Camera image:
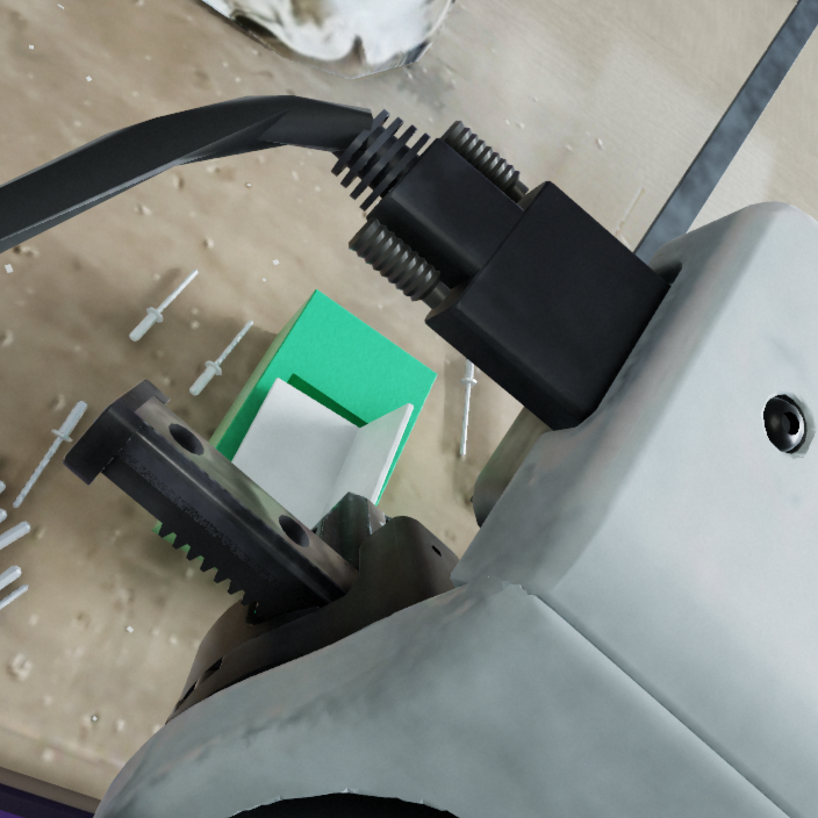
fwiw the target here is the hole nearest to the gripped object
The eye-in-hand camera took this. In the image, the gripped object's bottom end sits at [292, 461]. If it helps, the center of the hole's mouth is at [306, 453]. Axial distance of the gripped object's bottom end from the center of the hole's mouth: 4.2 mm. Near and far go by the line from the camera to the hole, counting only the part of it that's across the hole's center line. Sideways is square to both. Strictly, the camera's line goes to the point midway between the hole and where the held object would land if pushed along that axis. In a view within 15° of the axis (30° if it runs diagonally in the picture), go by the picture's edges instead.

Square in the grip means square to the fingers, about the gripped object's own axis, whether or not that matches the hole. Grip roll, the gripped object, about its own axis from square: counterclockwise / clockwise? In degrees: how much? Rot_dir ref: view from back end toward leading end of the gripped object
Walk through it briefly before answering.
Across its leading end, its midline runs from [246, 433] to [337, 487]
Square in the fingers, that would run from [251, 425] to [333, 495]
So it's rolled about 10° counterclockwise
Answer: 10 deg counterclockwise
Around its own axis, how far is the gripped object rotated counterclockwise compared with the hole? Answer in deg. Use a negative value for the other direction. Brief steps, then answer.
Across its leading end, its midline runs from [246, 433] to [337, 487]
Matched to the hole, that would run from [247, 431] to [336, 490]
So it's rolled about 3° counterclockwise
Answer: 3
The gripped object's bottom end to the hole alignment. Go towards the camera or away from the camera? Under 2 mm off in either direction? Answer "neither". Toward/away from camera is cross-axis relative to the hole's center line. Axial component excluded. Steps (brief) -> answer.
Leading end at [292, 461], hole at [306, 453]
Gap along the axis ≈ 4.2 mm
Pushed straight in, it lands at [288, 463]
Its miss has a component of 20.9 px towards the camera
Scale that way ≈ 2.89 px/mm
Offset = 20.9 / 2.89 = 7.2 mm
Answer: Away
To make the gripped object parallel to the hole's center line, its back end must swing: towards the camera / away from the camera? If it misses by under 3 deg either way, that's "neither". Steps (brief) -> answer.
Leading end at [292, 461]
30 mm back along its center line: [331, 441]
If it were straight, that would be at [329, 439]
The difference has a component of 1.5 px away from the camera
At about 3.3 px/mm, that's 1.5 / 3.3 = 0.5 mm
Its back end leans asin(0.5 / 30) = 1° that way, so its leading end points towards the camera
Answer: neither
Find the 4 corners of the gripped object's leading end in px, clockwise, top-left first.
[275, 378], [361, 431], [310, 549], [213, 494]
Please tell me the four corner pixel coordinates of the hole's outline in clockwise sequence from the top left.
[292, 372], [376, 429], [321, 540], [227, 480]
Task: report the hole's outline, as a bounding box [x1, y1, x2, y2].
[227, 372, 376, 540]
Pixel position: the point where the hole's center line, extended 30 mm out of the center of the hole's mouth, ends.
[343, 431]
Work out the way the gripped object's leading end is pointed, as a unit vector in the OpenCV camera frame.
[-0.40, 0.32, 0.86]
